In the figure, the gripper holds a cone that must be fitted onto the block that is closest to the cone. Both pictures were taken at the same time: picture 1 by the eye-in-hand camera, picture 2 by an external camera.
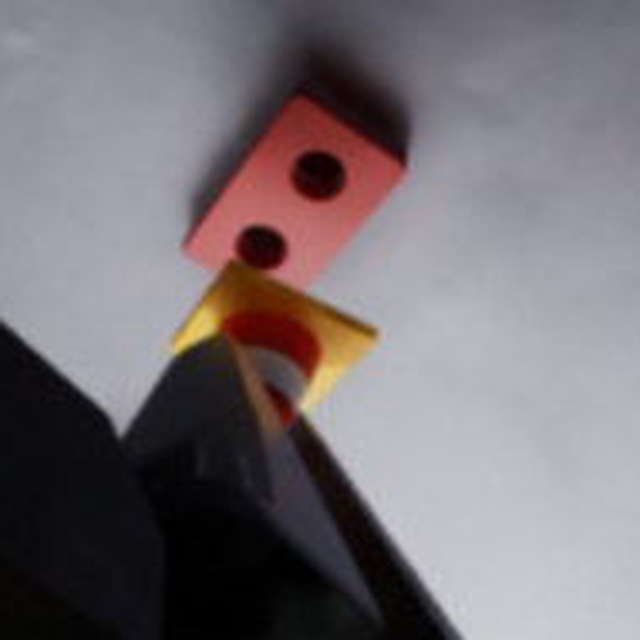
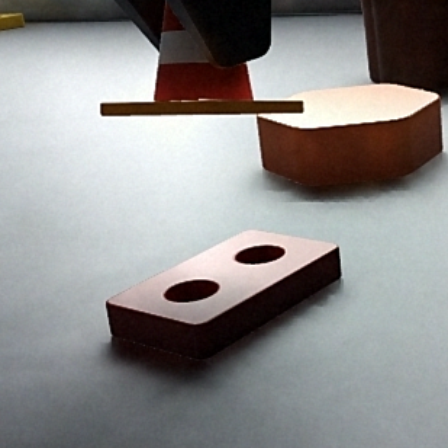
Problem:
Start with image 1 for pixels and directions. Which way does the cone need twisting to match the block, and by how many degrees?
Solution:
Clockwise, 4°
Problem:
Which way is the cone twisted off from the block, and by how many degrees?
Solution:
Counterclockwise, 4°
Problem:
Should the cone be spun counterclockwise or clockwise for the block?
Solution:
Clockwise
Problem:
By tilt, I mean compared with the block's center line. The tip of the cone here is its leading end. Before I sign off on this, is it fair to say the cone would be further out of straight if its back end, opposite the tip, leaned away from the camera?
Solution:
Yes
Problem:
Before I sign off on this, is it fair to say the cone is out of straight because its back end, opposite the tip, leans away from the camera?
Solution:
Yes
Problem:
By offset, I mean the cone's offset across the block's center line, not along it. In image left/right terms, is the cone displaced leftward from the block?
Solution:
No
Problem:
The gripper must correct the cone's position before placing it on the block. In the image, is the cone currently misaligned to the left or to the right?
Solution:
To the right
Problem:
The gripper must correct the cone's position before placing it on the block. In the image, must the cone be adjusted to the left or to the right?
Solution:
To the left
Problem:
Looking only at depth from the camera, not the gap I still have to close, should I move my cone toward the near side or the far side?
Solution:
Toward the near side.
